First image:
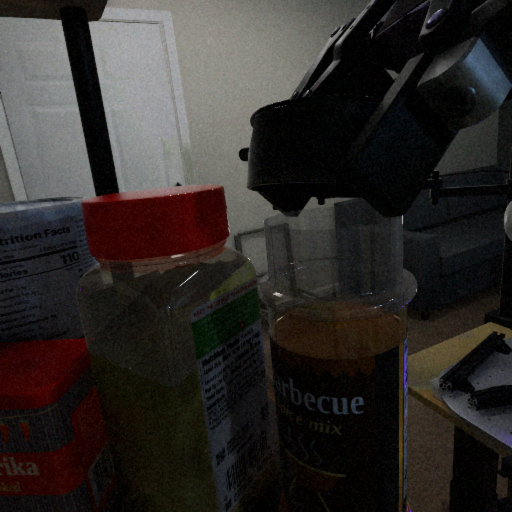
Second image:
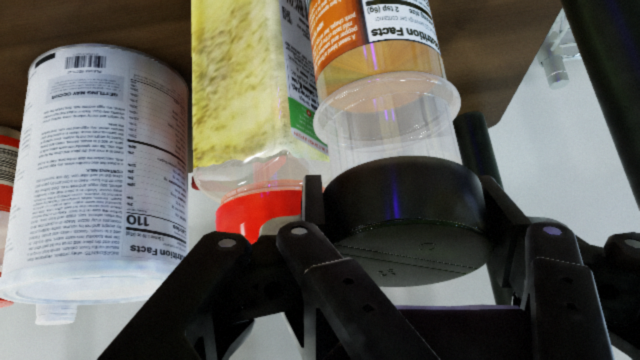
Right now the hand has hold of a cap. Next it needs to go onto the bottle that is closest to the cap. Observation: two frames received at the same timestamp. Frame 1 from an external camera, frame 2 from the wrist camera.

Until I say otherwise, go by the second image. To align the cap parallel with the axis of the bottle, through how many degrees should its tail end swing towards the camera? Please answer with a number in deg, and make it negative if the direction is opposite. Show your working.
If it were straight, the cap would be seen about 73° from end-on
It's seen about 61° from end-on
Its tail end leans 73 - 61 = 12° closer to the camera, so its leading end points farther from the camera
So: -12
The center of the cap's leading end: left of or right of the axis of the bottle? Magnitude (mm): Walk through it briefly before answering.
Leading end at (399, 199), bottle at (387, 125)
Gap along the axis ≈ 29.0 mm
Pushed straight on, it lands at (386, 125)
Its miss has a component of 1.2 px left
Scale that way ≈ 2.73 px/mm
Offset = 1.2 / 2.73 = 0.4 mm
So: 0.4 mm left
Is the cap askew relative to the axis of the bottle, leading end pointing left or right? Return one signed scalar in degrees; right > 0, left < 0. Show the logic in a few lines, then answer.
Leading end at (399, 199)
20 mm back along its center line: (405, 253)
If it were straight, that would be at (409, 256)
The difference has a component of 3.9 px left
At about 3.07 px/mm, that's 3.9 / 3.07 = 1.3 mm
Its tail end leans asin(1.3 / 20) = 4° that way, so its leading end points right
So: 4
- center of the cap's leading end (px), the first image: (328, 191)
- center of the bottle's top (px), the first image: (333, 274)
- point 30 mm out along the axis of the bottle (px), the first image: (330, 188)
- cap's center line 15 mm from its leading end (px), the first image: (331, 145)
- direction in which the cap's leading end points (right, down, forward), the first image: [-0.04, 1.00, 0.09]
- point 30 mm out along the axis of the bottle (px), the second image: (401, 201)
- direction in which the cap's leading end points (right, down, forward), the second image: [0.00, -0.85, 0.52]
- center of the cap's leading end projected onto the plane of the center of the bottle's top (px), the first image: (332, 274)
